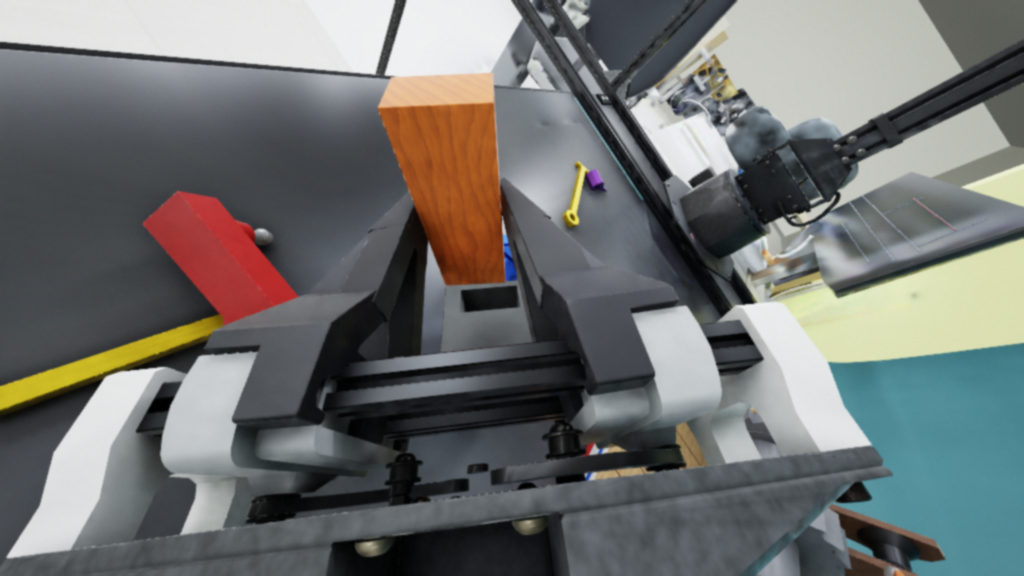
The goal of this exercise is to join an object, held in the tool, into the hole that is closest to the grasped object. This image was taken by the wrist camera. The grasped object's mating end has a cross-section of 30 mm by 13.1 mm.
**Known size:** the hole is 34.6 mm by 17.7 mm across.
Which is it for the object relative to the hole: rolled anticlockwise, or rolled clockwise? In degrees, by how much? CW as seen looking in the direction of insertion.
Clockwise, 3 degrees
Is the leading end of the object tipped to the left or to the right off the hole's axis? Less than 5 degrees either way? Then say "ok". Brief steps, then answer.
Leading end at (476, 277)
50 mm back along its center line: (460, 196)
If it were straight, that would be at (461, 185)
The difference has a component of 2.4 px to the left
At about 2.64 px/mm, that's 2.4 / 2.64 = 0.9 mm
Its rear end leans asin(0.9 / 50) = 1° that way, so its leading end points to the right
Answer: ok
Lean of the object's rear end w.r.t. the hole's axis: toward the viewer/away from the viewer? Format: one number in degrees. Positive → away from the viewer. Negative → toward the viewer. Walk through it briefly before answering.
Leading end at (476, 277)
50 mm back along its center line: (460, 196)
If it were straight, that would be at (461, 185)
The difference has a component of 9.5 px toward the viewer
At about 1.28 px/mm, that's 9.5 / 1.28 = 7.4 mm
Its rear end leans asin(7.4 / 50) = 9° that way, so its leading end points away from the viewer
Answer: -9
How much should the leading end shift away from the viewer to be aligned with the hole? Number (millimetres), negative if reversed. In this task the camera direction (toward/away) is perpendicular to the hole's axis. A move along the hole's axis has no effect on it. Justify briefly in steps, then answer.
Leading end at (476, 277), hole at (489, 298)
Gap along the axis ≈ 26.1 mm
Pushed straight in, it lands at (481, 309)
Its miss has a component of 9.9 px toward the viewer
Scale that way ≈ 1.29 px/mm
Offset = 9.9 / 1.29 = 7.7 mm
Answer: 7.7
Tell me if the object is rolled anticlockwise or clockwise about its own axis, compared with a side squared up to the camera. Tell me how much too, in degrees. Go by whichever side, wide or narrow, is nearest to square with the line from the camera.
Clockwise, 10 degrees
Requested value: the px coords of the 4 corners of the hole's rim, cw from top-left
(460, 290), (517, 285), (520, 307), (460, 312)
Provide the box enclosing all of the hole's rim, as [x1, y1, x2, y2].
[460, 285, 520, 312]
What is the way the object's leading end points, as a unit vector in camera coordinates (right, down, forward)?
[0.02, 0.57, 0.82]
